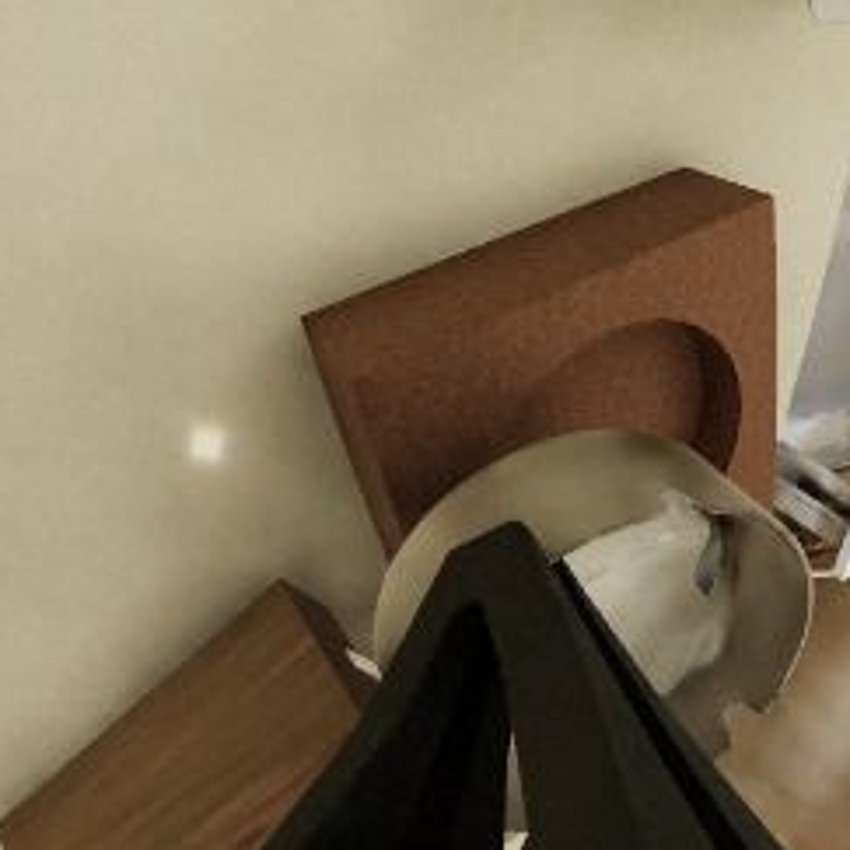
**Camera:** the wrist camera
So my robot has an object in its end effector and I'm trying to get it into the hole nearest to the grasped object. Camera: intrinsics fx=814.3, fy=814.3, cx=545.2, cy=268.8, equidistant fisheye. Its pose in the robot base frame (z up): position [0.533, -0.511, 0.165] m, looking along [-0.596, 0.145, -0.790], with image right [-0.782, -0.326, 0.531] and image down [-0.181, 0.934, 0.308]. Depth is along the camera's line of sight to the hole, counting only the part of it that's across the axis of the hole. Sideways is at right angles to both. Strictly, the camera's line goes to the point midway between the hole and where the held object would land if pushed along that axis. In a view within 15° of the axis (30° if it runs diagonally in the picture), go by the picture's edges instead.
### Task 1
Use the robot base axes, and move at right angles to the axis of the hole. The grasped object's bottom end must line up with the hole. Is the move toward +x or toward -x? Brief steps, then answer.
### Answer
Move toward the bottom of the picture ≈ -29.5 mm, along [0.53, 0.85, 0.00]
Move away from the viewer ≈ 18.7 mm, along [-0.85, 0.53, 0.00]
x: -29.5 × 0.53 + 18.7 × -0.85 = -31.5 mm
So: -x
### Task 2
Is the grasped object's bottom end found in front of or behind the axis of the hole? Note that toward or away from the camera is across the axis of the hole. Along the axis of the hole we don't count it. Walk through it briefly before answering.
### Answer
Leading end at [564, 599], hole at [620, 473]
Gap along the axis ≈ 28.0 mm
Pushed straight in, it lands at [498, 527]
Its miss has a component of 51.5 px toward the viewer
Scale that way ≈ 2.76 px/mm
Offset = 51.5 / 2.76 = 18.7 mm
So: in front
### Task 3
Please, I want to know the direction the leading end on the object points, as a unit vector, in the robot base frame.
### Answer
[-0.17, 0.00, -0.98]
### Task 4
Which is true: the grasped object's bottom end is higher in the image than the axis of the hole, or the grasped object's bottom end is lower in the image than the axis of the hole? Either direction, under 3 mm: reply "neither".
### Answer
lower
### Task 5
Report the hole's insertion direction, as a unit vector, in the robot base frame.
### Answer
[0.00, 0.00, -1.00]
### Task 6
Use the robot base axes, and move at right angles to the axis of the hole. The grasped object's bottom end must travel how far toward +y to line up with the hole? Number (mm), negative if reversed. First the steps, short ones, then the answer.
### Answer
Move toward the bottom of the picture ≈ -29.5 mm, along [0.53, 0.85, 0.00]
Move away from the viewer ≈ 18.7 mm, along [-0.85, 0.53, 0.00]
y: -29.5 × 0.85 + 18.7 × 0.53 = -15.2 mm
So: -15.2
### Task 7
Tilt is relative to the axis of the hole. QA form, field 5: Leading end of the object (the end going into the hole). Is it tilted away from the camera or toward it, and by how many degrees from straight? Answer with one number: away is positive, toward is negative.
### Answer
8°
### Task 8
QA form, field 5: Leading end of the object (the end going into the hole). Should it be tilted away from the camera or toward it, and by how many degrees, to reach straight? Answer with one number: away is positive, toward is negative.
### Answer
-8°
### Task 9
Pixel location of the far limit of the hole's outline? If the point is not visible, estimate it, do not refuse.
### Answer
[682, 540]
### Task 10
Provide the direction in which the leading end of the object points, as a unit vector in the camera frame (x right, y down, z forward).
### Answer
[-0.39, -0.27, 0.88]
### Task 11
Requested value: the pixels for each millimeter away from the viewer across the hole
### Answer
2.6
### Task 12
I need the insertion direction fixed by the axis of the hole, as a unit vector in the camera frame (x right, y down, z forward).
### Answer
[-0.53, -0.31, 0.79]
